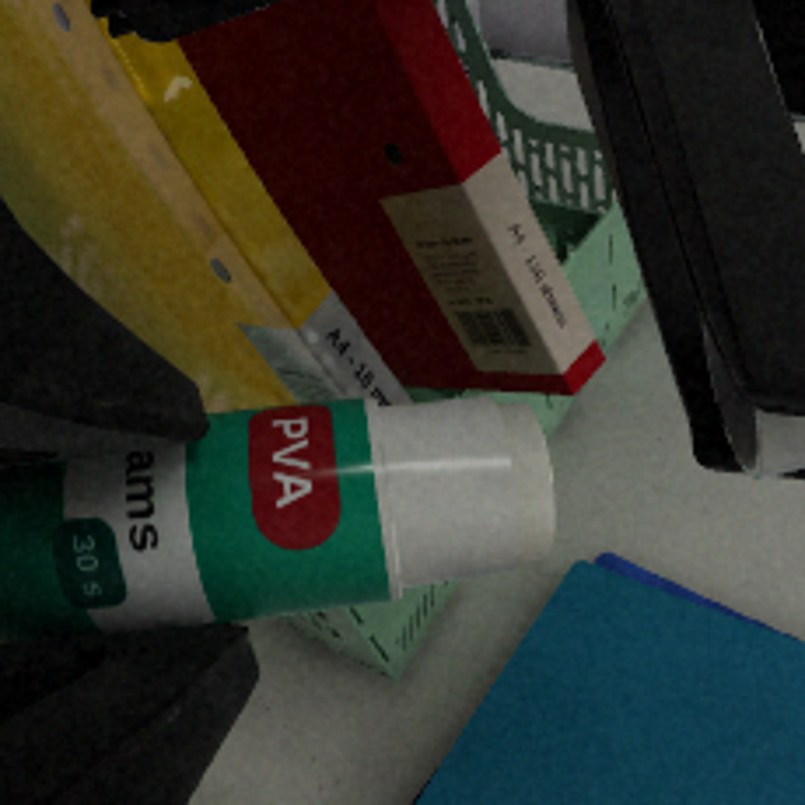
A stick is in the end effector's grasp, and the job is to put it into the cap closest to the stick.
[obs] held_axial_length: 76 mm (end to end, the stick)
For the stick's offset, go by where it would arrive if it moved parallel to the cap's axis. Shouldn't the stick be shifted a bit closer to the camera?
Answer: Yes
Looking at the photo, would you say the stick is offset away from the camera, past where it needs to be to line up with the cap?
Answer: Yes
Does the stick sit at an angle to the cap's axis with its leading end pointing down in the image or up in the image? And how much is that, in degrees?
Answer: 6° down
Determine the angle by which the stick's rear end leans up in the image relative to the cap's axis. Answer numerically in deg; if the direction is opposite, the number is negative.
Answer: +6
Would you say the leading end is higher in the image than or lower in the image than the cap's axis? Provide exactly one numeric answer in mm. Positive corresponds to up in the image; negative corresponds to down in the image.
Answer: -5.0
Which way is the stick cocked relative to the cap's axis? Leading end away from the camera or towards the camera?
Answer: Away
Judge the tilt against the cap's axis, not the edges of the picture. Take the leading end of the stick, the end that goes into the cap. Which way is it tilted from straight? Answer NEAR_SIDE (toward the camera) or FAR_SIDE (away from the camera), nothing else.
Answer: FAR_SIDE
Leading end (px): (537, 478)
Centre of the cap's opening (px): (729, 379)
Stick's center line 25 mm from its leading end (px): (287, 510)
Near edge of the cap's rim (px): (748, 371)
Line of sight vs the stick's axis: 78°
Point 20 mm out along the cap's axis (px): (522, 428)
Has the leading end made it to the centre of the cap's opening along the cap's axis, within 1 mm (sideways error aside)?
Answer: No
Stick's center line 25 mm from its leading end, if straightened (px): (305, 533)
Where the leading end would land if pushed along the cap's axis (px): (730, 432)
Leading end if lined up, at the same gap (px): (521, 428)
